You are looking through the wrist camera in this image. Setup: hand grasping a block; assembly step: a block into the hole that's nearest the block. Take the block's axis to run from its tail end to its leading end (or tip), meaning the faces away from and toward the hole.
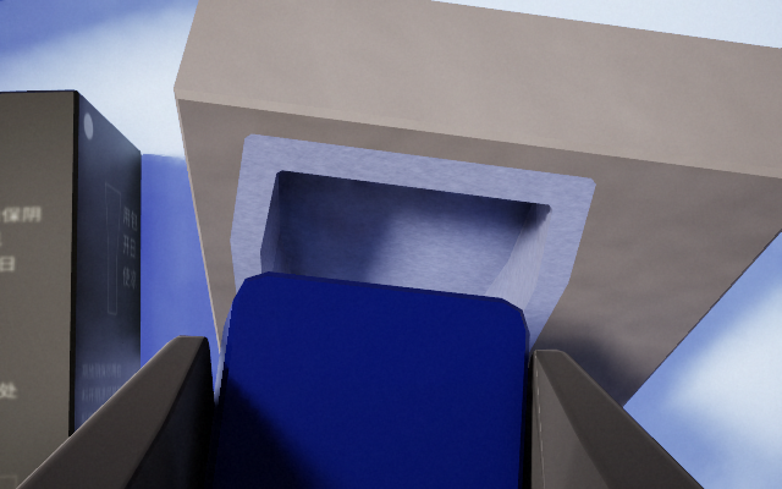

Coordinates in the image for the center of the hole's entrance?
(391, 301)
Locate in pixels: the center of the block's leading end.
(365, 327)
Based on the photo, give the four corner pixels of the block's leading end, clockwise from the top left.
(221, 264), (548, 301), (452, 365), (248, 343)
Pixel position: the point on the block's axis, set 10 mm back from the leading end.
(356, 412)
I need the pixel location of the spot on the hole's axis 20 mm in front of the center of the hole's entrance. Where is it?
(377, 446)
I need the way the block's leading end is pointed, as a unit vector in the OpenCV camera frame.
[0.09, -0.96, 0.26]
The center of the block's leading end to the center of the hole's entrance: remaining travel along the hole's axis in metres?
0.009 m
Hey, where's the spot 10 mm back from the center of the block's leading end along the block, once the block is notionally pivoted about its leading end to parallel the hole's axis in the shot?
(356, 407)
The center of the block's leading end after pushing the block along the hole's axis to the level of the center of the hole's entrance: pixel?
(373, 258)
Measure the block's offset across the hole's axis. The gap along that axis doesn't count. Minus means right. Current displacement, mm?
3 mm
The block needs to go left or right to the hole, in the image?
Right
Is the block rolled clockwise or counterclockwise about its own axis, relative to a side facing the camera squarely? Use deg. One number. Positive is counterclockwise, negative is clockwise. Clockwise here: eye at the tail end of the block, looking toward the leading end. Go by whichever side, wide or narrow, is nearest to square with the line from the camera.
-4
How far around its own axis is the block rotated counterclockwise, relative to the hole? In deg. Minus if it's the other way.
-2
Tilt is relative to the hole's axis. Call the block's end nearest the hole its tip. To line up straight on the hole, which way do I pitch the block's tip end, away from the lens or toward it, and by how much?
Away from the lens, 16°
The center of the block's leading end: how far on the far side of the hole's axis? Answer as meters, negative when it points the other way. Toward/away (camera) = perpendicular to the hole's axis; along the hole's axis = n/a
-0.011
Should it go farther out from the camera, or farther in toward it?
Farther out from the camera, 11 mm.
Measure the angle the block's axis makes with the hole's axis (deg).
16
